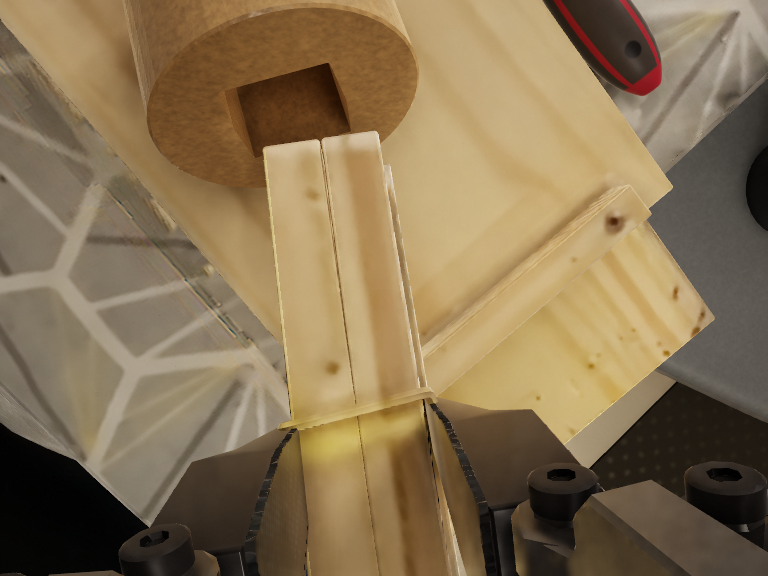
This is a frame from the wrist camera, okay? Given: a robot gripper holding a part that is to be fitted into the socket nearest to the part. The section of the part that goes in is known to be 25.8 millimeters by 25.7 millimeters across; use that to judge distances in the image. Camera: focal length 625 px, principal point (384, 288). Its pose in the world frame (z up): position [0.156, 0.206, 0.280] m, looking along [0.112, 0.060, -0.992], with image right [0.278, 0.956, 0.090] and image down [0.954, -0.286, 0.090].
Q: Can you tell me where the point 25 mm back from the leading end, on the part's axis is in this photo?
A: (346, 274)

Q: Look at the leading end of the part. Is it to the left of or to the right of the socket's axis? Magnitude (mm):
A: 5.3 mm right

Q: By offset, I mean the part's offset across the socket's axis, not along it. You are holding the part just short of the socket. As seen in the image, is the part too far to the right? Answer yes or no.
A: Yes

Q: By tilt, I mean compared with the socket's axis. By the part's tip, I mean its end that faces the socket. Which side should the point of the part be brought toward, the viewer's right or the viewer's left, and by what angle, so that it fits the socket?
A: The viewer's left, 8°

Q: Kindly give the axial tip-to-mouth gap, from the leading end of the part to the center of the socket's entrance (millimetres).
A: 20.3

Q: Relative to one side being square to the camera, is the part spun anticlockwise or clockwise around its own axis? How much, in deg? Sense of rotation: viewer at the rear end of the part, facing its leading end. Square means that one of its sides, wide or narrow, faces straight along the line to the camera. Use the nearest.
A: 1° anticlockwise

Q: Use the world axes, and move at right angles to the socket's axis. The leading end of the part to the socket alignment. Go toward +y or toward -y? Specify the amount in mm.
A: 5.2 mm -y

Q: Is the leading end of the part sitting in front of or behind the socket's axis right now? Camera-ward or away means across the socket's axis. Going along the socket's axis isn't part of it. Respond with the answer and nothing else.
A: in front

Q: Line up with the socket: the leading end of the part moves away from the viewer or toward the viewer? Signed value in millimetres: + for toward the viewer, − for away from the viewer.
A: -4.7

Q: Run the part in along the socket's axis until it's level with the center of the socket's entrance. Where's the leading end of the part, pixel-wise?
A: (308, 95)

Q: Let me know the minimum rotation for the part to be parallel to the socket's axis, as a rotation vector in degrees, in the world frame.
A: [-4, 0, 7]

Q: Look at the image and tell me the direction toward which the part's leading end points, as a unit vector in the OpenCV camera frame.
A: [-0.15, -0.93, 0.33]

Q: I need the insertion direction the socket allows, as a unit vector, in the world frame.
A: [-0.90, 0.00, -0.43]

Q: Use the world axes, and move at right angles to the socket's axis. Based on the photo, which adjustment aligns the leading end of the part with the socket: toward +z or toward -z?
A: -z

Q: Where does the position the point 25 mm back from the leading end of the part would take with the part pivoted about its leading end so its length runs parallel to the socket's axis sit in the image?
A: (363, 270)

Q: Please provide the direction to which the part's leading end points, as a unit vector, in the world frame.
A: [-0.90, 0.14, -0.42]

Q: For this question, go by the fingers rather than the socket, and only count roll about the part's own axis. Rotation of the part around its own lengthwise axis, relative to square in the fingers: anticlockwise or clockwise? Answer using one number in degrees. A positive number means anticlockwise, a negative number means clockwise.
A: 0

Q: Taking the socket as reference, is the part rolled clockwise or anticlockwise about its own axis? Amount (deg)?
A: 1° clockwise

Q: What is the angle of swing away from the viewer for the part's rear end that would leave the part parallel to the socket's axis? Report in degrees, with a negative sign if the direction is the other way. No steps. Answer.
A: 0

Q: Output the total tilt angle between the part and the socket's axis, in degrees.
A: 8
